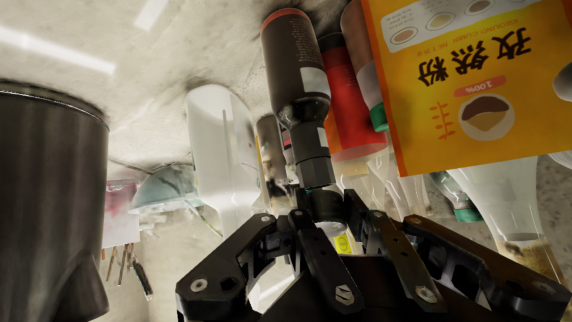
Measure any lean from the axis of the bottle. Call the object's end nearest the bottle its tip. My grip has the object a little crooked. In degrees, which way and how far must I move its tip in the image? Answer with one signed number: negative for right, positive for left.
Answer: 5°
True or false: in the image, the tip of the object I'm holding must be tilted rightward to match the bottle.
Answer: False
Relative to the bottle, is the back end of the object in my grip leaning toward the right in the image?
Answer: No
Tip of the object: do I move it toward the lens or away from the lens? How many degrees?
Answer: Toward the lens, 28°
